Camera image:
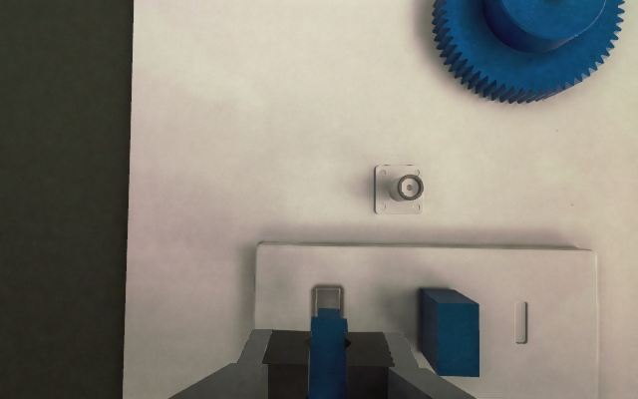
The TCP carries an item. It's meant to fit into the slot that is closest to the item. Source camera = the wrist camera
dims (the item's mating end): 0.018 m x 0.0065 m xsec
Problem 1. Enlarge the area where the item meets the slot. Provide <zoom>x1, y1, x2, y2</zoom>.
<zoom>220, 199, 420, 399</zoom>
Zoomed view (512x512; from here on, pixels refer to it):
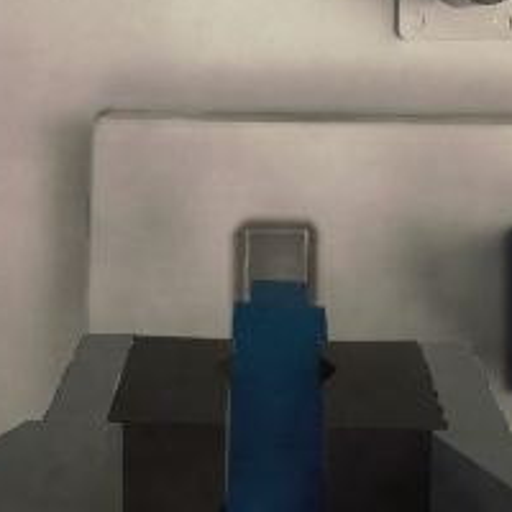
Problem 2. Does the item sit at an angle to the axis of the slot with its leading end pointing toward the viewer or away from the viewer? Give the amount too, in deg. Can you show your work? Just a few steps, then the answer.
If it were straight, the item would be seen about 21° from end-on
It's seen about 28° from end-on
Its tail end leans 28 - 21 = 7° away from the viewer, so its leading end points toward the viewer
So: 7° toward
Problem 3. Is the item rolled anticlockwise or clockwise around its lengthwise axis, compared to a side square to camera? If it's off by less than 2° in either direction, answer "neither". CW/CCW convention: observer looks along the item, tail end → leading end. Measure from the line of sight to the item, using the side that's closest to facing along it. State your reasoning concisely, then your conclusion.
Across its leading end, its midline runs from (250, 354) to (307, 355)
Square to the camera, that would run from (250, 354) to (307, 355)
So it's rolled about 0°
So: neither
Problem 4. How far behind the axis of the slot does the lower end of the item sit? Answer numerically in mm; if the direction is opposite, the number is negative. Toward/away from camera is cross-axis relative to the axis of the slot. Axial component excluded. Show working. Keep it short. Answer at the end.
Leading end at (278, 354), slot at (276, 305)
Gap along the axis ≈ 16.7 mm
Pushed straight in, it lands at (277, 305)
Its miss has a component of 0.3 px away from the viewer
Scale that way ≈ 7.55 px/mm
Offset = 0.3 / 7.55 = 0.0 mm
So: 0.0
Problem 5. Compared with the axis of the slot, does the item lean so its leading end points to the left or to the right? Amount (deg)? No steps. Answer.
1° right
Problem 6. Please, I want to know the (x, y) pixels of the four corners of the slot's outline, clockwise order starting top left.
(245, 228), (309, 229), (307, 382), (242, 381)
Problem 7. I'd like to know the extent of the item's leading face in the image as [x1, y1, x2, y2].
[250, 279, 307, 429]
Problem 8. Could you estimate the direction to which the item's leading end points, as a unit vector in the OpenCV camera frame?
[0.03, -0.10, 0.99]
